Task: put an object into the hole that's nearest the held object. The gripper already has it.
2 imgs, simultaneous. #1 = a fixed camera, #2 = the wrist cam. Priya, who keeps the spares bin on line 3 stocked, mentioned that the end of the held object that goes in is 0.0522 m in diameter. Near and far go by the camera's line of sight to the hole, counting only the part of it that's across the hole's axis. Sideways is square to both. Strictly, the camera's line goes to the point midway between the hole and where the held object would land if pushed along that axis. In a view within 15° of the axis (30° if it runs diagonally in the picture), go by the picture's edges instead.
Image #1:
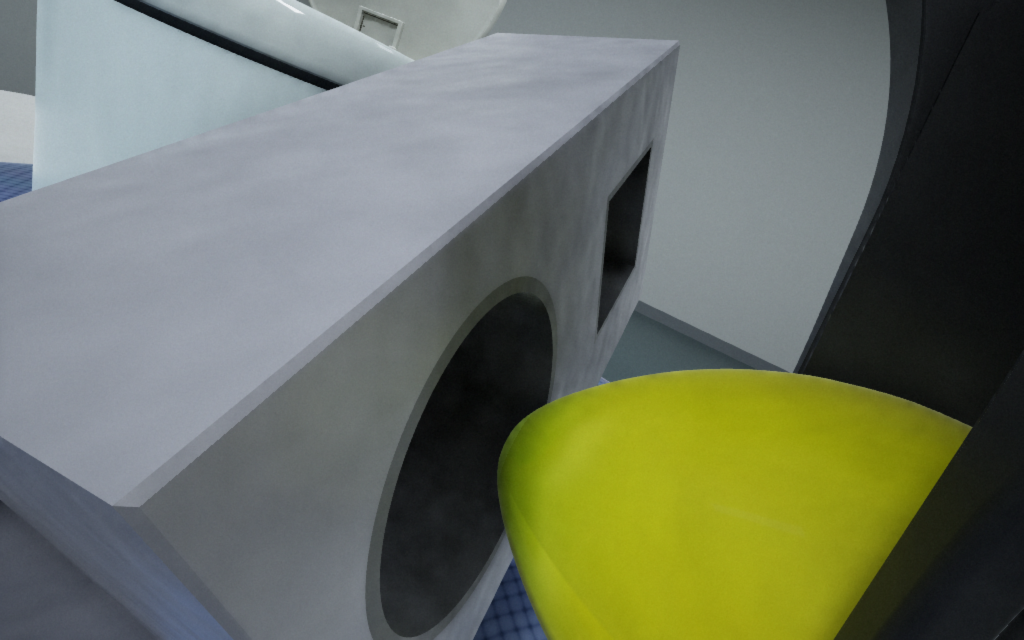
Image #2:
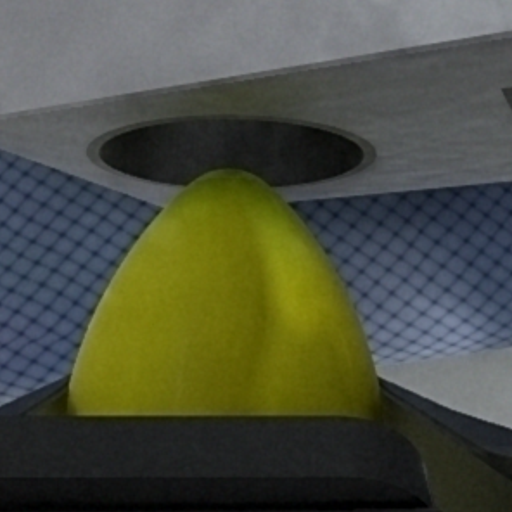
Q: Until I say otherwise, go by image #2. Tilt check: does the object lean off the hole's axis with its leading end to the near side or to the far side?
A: near side
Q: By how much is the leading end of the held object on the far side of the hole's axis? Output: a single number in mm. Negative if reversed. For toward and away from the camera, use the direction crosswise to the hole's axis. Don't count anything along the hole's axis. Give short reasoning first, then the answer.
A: Image #2: leading end at [229, 169], hole at [232, 159]
Image #1: leading end at [507, 442], hole at [488, 455]
Let g be the gap along the axis, d the offset away from image #2's camera, and s the offset to the right in image #2
s ≈ -0.4 mm
In image #2 it looks 1.8 mm out along the axis: 0.97 g + 0.25 d = 1.8
In image #1 it looks -2.9 mm across the axis (down is positive): 0.86 d - 0.5 s = -2.9
Solving: g = 2.8 mm, d = -3.6 mm
So: -3.6
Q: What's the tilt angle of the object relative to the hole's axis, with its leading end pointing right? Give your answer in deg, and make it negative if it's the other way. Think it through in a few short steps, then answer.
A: Leading end at [229, 169]
30 mm back along its center line: [225, 341]
If it were straight, that would be at [226, 342]
The difference has a component of 1.4 px left
At about 5.62 px/mm, that's 1.4 / 5.62 = 0.2 mm
Its back end leans asin(0.2 / 30) = 0° that way
So: 0
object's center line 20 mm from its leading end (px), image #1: [630, 508]
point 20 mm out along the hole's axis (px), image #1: [612, 503]
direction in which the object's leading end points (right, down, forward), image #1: [-0.86, -0.39, 0.33]
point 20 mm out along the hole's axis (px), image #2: [230, 266]
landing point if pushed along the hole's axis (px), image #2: [230, 154]
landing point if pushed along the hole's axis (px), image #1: [491, 436]
